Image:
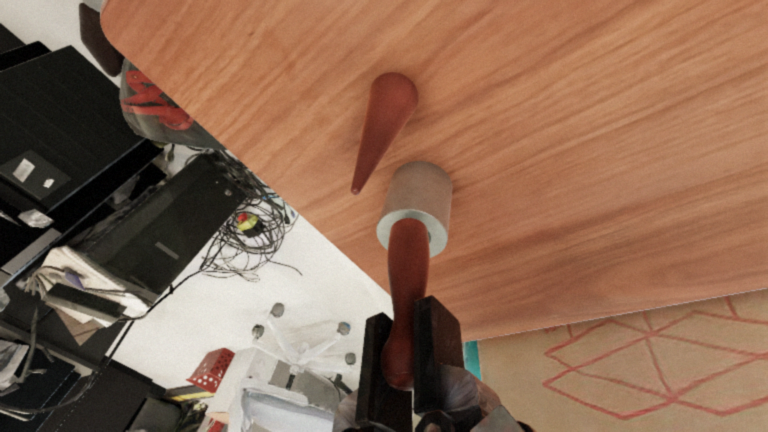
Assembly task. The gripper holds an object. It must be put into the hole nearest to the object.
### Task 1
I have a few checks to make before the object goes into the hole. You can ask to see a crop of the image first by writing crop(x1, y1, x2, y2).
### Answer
crop(310, 190, 540, 420)
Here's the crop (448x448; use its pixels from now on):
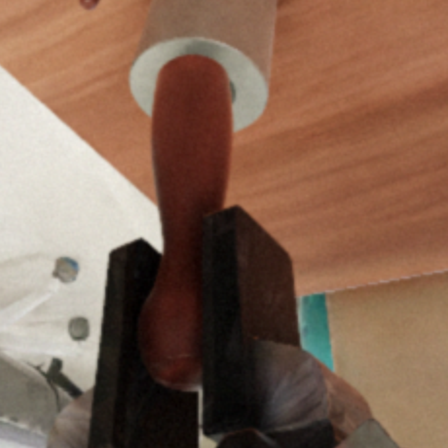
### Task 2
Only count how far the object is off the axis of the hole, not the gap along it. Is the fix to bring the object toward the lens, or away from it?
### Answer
Away from the lens, 12 mm.
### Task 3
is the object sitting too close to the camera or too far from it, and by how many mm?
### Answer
too close to the camera, 12 mm
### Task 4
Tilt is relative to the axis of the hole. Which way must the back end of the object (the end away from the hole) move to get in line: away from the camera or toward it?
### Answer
Away from the camera
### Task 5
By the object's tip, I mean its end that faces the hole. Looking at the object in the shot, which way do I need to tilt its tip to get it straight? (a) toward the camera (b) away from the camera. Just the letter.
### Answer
a
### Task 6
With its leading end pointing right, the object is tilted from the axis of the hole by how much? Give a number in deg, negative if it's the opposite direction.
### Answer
-8
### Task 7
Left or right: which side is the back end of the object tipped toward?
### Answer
Right
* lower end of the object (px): (192, 80)
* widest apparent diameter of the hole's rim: 78 px
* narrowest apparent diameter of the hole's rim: 53 px
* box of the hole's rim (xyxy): [158, 62, 235, 117]
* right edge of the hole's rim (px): (235, 98)
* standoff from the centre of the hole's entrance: 0.8 cm
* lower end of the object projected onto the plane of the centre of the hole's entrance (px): (197, 58)
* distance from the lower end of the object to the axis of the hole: 1.2 cm
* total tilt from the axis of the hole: 8 degrees
